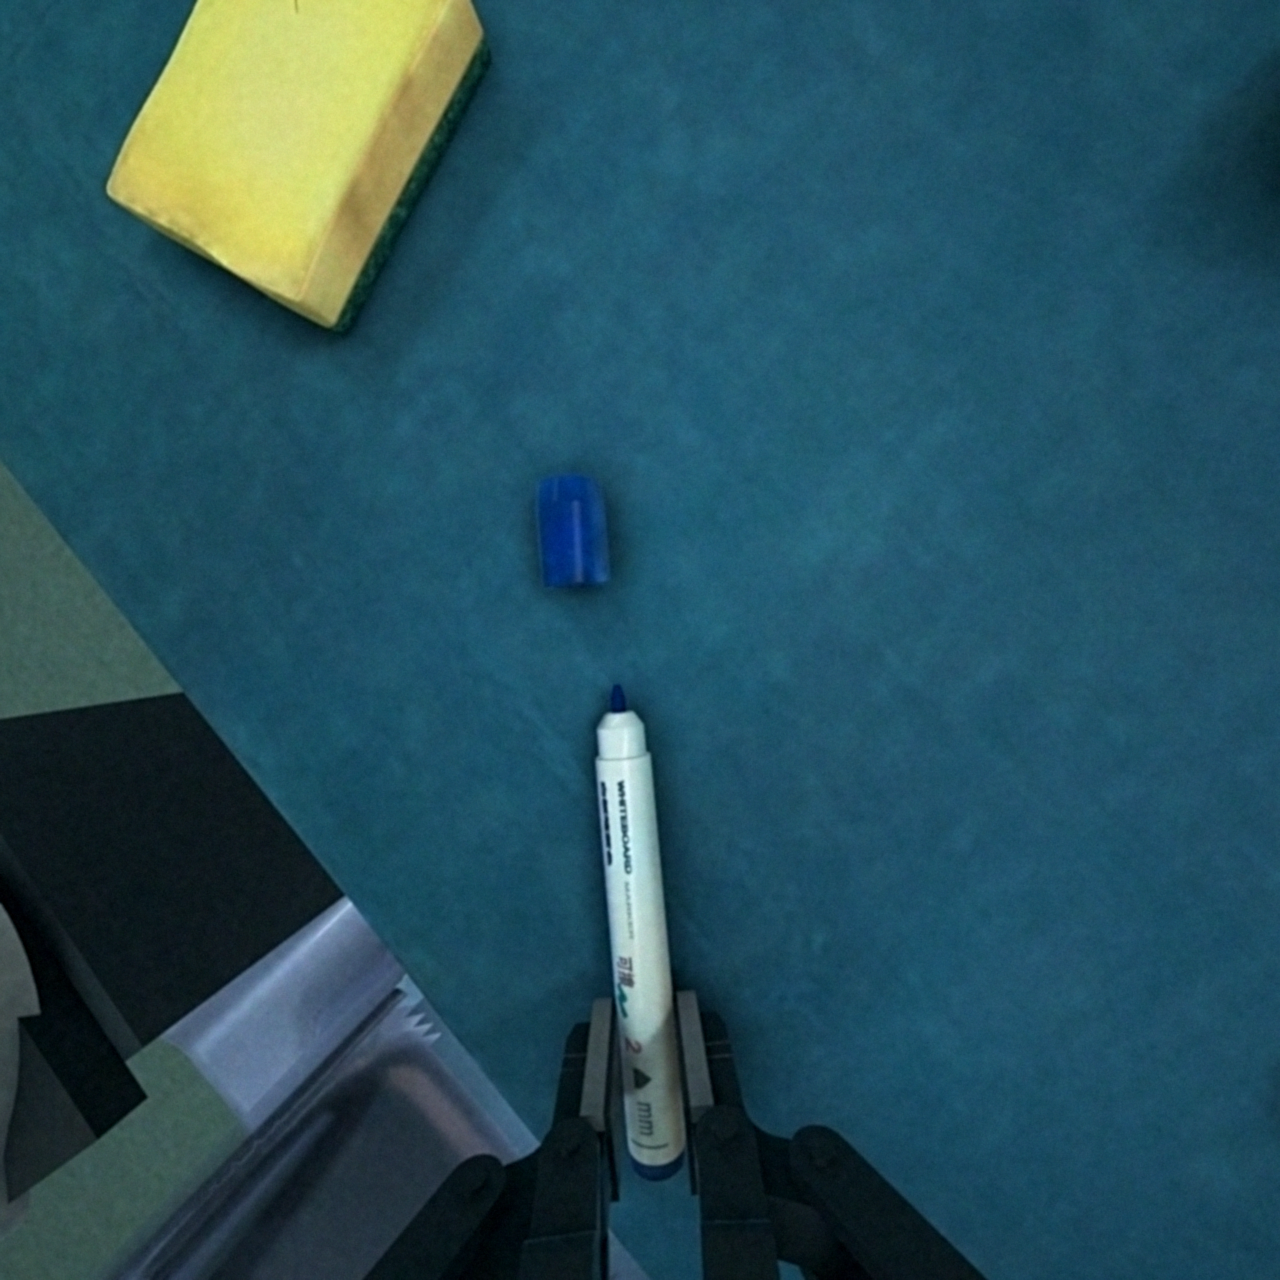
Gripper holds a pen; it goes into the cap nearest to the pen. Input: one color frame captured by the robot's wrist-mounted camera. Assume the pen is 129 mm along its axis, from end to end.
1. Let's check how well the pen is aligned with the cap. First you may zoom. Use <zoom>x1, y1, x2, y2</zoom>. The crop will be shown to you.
<zoom>420, 530, 730, 840</zoom>
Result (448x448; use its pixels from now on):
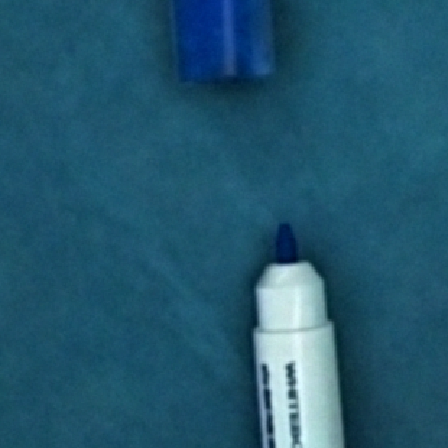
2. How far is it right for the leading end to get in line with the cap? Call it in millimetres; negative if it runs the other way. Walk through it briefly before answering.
Leading end at (284, 223), cap at (226, 80)
Gap along the axis ≈ 28.8 mm
Pushed straight in, it lands at (272, 77)
Its miss has a component of 46.3 px right
Scale that way ≈ 5.13 px/mm
Offset = 46.3 / 5.13 = 9.0 mm
So: -9.0
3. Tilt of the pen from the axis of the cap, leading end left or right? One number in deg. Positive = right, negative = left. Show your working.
Leading end at (284, 223)
30 mm back along its center line: (297, 376)
If it were straight, that would be at (295, 372)
The difference has a component of 1.0 px right
At about 5.08 px/mm, that's 1.0 / 5.08 = 0.2 mm
Its tail end leans asin(0.2 / 30) = 0° that way
So: 0
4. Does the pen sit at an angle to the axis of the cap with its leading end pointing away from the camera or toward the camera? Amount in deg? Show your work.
If it were straight, the pen would be seen about 97° from end-on
It's seen about 91° from end-on
Its tail end leans 97 - 91 = 6° toward the camera, so its leading end points away from the camera
So: Away, 6 degrees
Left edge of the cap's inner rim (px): (191, 83)
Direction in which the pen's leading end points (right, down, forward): [-0.09, -0.99, 0.06]
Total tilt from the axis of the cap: 6 degrees
